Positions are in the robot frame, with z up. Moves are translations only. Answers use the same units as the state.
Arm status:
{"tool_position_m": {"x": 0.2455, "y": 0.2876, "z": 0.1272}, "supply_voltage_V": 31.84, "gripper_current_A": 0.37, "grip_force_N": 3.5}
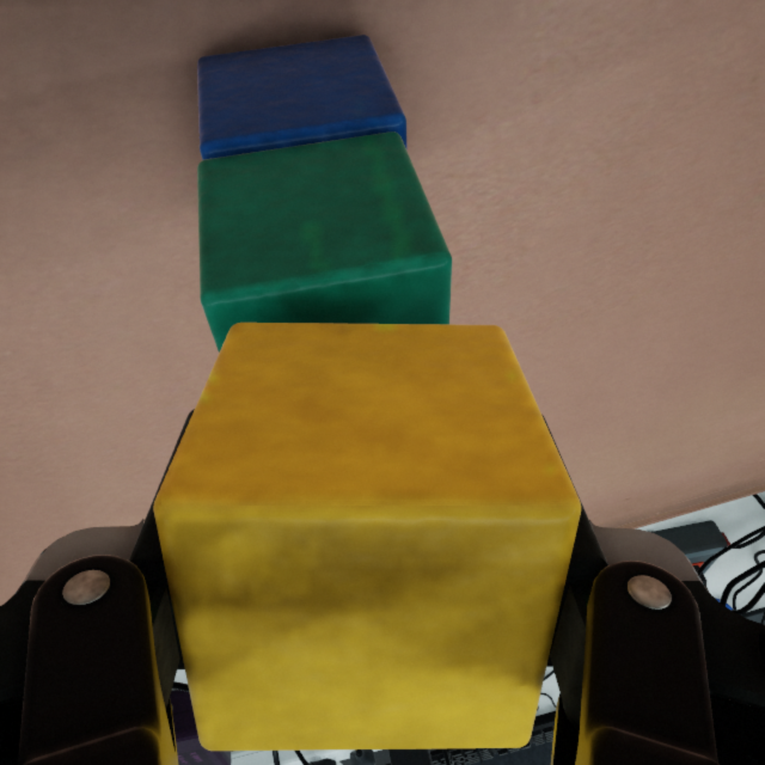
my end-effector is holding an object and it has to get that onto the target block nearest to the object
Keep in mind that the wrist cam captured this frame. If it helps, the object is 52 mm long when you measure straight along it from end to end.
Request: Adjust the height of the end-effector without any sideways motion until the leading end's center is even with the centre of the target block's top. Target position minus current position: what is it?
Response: {"x": 0.0000, "y": 0.0000, "z": -0.0178}
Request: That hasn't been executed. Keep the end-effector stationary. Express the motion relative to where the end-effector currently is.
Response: {"x": 0.0000, "y": 0.0000, "z": 0.0000}
